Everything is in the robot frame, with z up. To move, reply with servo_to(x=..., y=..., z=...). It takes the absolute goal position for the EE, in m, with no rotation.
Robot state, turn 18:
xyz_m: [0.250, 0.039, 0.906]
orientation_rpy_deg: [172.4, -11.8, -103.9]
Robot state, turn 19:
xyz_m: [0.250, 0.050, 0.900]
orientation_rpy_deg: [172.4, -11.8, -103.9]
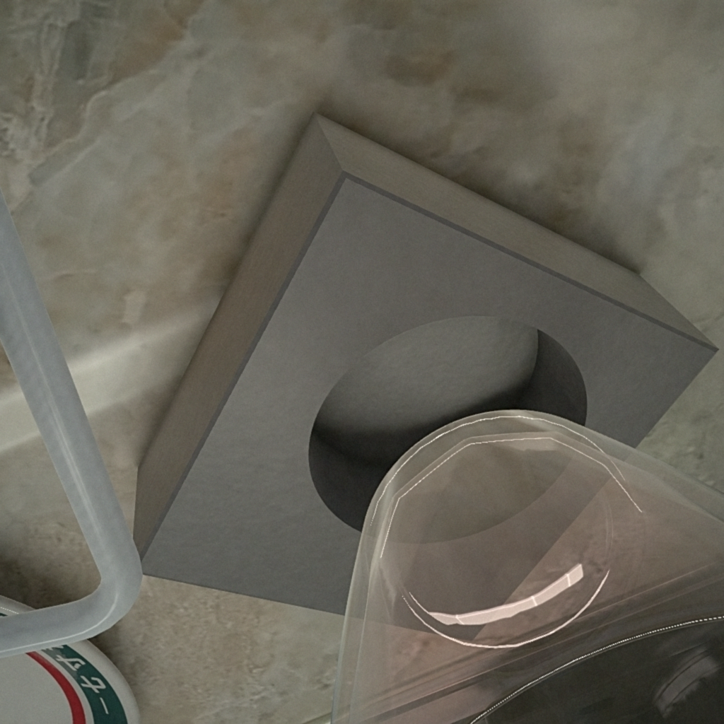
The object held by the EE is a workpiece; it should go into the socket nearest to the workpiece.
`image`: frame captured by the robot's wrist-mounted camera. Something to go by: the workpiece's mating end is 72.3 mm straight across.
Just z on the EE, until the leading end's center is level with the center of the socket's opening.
servo_to(x=0.250, y=0.050, z=0.864)
